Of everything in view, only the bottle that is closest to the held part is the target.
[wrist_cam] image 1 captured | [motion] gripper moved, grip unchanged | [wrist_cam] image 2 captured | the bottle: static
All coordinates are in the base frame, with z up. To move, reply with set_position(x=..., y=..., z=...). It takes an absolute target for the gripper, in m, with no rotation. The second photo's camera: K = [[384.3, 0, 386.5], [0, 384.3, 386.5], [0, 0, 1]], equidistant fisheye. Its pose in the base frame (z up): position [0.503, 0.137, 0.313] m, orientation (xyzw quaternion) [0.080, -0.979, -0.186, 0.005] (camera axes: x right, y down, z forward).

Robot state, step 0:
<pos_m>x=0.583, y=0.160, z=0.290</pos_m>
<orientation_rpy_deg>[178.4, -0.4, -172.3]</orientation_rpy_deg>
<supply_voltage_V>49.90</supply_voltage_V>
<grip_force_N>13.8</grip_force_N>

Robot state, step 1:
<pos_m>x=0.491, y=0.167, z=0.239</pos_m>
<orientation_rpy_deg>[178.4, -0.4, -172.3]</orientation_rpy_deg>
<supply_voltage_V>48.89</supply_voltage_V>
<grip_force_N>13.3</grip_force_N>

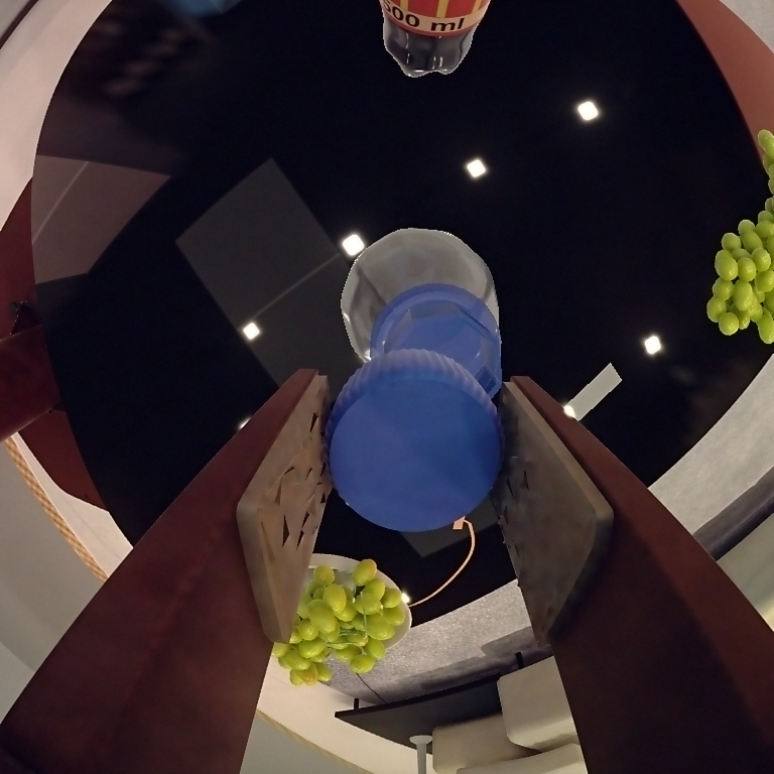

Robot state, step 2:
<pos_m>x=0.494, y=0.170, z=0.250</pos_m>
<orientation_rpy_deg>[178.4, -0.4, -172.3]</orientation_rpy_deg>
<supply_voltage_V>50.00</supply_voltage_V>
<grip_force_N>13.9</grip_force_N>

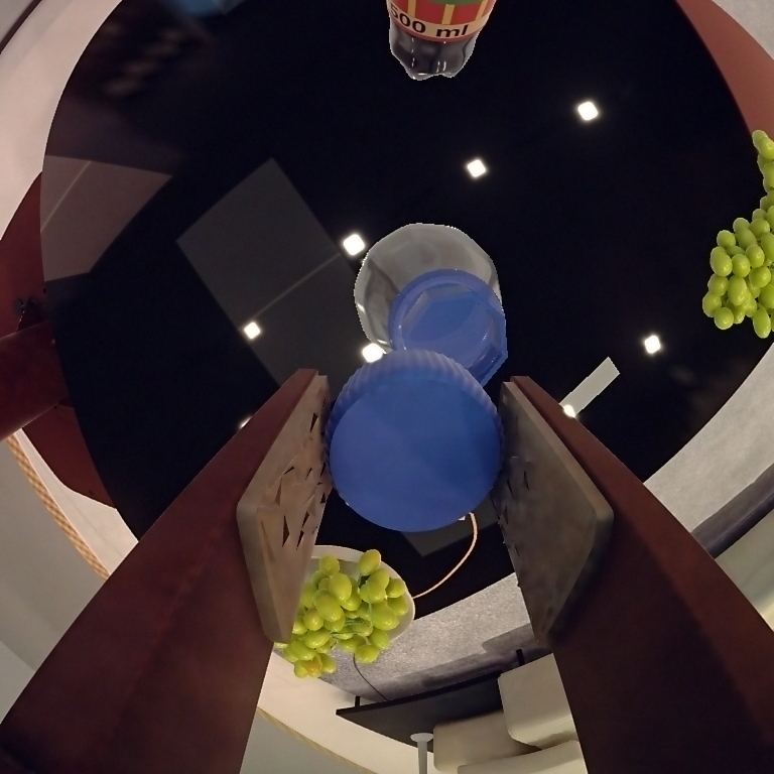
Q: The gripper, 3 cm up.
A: set_position(x=0.494, y=0.170, z=0.280)
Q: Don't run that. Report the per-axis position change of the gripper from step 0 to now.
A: x=-0.089, y=0.010, z=-0.040
